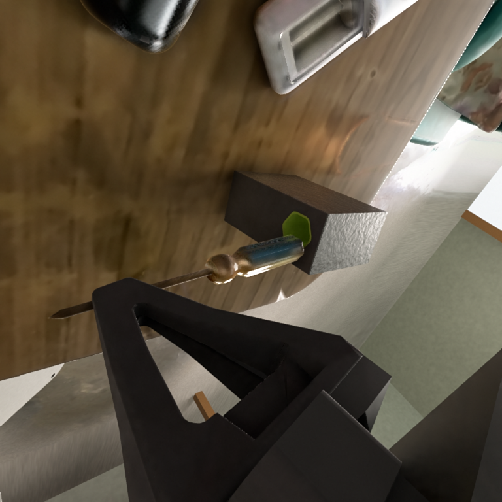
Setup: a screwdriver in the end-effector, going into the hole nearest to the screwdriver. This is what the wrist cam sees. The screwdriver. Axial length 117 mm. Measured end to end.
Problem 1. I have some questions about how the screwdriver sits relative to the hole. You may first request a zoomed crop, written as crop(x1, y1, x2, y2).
crop(200, 180, 340, 320)
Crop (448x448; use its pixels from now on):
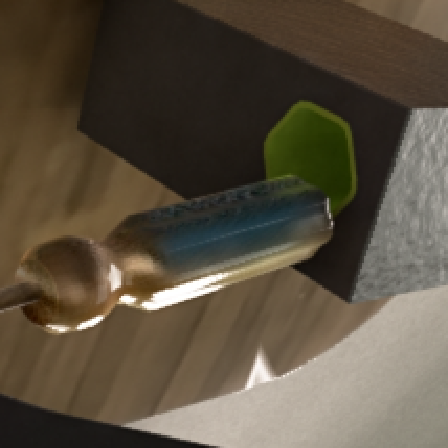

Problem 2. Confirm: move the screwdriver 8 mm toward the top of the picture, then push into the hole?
Not yet. Tilt the screwdriver's back end 6° toward the top of the picture, pivoting on its leading end. Then make that move, and push it straight in.

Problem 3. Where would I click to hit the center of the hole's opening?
(308,166)

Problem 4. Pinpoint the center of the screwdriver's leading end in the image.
(310,213)

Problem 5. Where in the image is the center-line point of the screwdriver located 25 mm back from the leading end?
(202,244)

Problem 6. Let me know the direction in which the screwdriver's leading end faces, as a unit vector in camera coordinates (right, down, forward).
[0.72, -0.19, 0.67]

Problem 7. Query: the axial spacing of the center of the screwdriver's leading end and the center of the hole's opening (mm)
2

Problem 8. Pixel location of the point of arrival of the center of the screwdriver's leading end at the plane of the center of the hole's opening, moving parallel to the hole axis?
(318,212)

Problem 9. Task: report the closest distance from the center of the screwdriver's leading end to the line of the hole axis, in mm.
8
